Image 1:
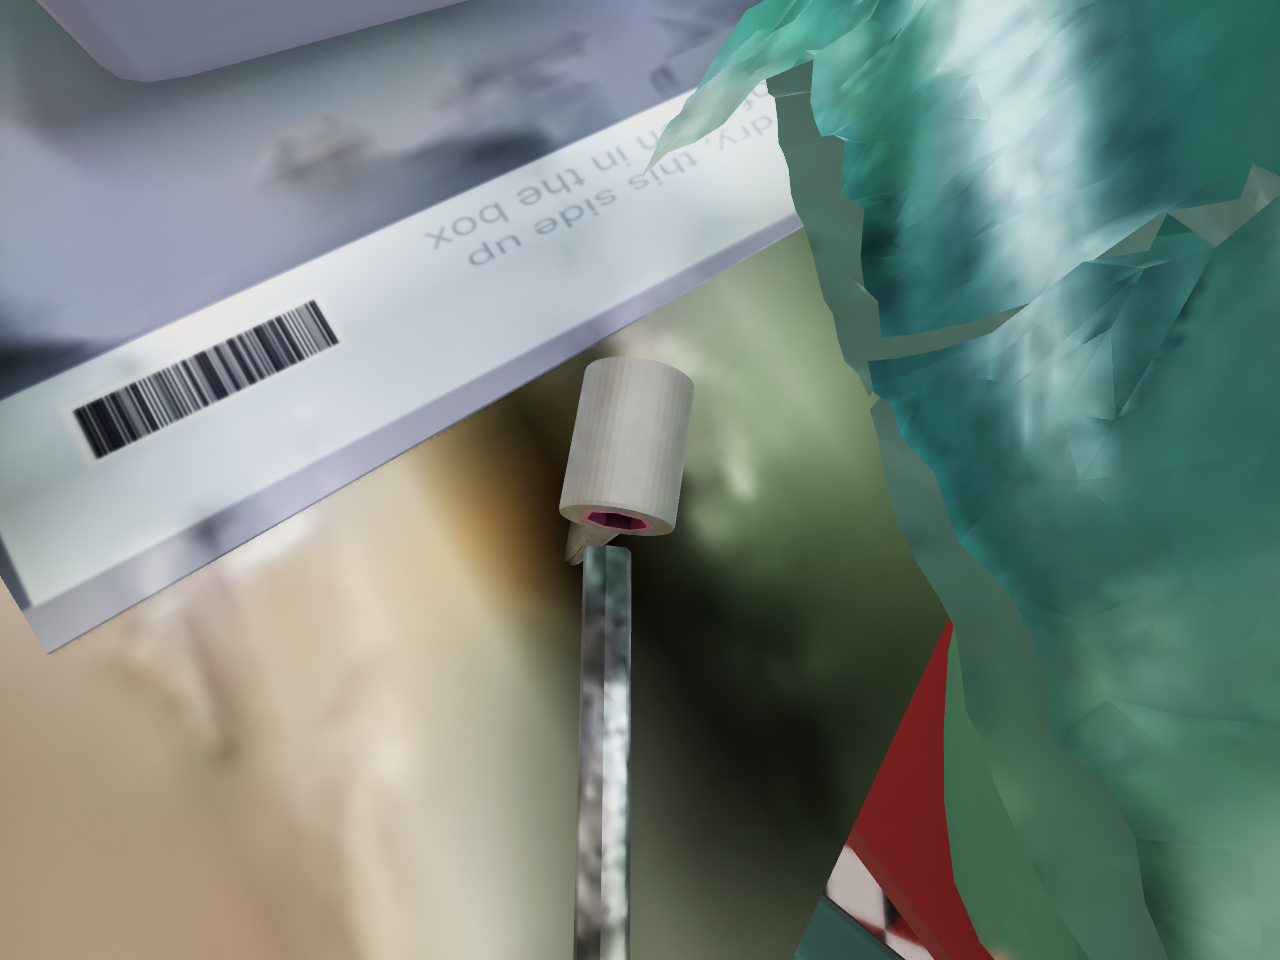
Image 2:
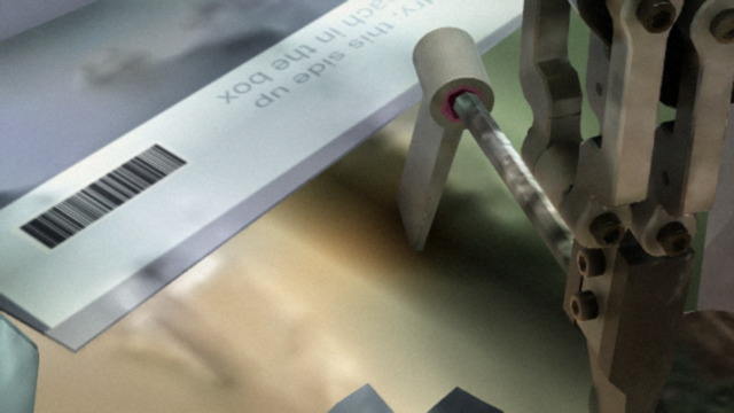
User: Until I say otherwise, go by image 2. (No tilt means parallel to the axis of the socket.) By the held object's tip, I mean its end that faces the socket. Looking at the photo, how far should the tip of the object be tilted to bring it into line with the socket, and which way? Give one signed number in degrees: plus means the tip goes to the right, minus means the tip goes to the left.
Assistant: 8°

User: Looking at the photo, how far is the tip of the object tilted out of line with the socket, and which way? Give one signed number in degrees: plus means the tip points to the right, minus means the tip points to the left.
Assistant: -8°

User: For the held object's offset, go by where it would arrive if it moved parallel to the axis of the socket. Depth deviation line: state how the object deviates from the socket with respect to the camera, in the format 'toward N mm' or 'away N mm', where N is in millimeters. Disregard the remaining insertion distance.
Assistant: toward 4 mm

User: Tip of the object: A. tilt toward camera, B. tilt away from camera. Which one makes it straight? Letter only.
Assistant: B
